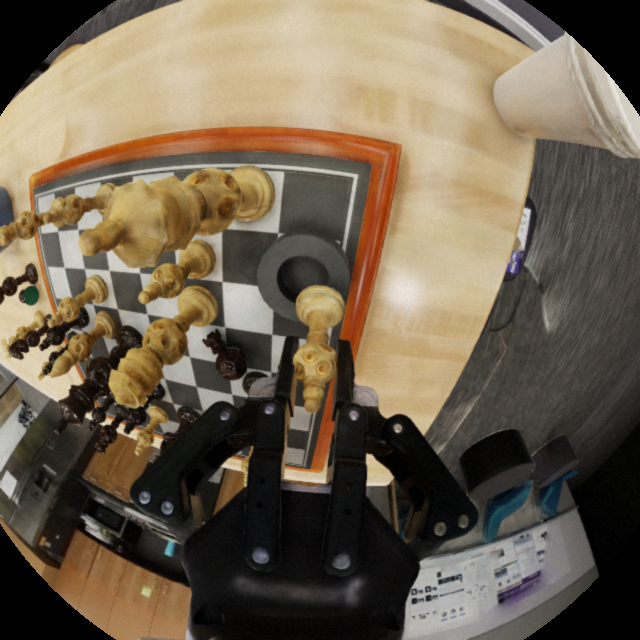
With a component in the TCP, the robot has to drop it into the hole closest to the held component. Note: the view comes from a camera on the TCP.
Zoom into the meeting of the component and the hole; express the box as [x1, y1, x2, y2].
[160, 180, 400, 420]
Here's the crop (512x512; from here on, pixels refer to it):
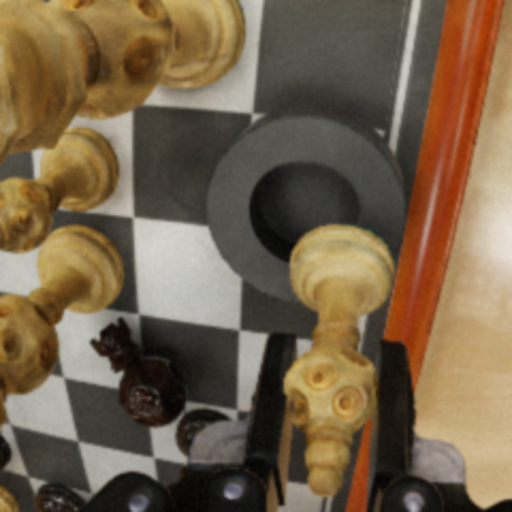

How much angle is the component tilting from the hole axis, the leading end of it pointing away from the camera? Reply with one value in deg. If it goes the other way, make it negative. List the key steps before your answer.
If it were straight, the component would be seen about 27° from end-on
It's seen about 42° from end-on
Its tail end leans 42 - 27 = 15° further from the camera, so its leading end points nearer to the camera
Answer: -15

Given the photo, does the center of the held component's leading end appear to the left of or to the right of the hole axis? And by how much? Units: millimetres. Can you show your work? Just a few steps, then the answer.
Leading end at (342, 263), hole at (304, 216)
Gap along the axis ≈ 9.7 mm
Pushed straight in, it lands at (343, 248)
Its miss has a component of 45.1 px to the right
Scale that way ≈ 3.46 px/mm
Offset = 45.1 / 3.46 = 13.0 mm
Answer: right, 13.0 mm

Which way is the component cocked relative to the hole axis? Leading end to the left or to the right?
left

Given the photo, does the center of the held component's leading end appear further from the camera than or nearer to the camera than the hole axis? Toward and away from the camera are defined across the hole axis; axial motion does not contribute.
further

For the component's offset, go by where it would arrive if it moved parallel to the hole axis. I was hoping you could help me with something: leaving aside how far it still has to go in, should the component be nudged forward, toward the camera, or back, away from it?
forward

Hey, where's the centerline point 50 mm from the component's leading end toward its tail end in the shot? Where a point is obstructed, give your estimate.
(329, 418)

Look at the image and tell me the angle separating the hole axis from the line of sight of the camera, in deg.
23°

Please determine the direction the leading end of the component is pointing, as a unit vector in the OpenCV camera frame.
[0.05, -0.72, 0.70]

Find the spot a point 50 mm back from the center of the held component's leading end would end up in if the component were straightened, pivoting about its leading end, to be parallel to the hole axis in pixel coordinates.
(329, 375)
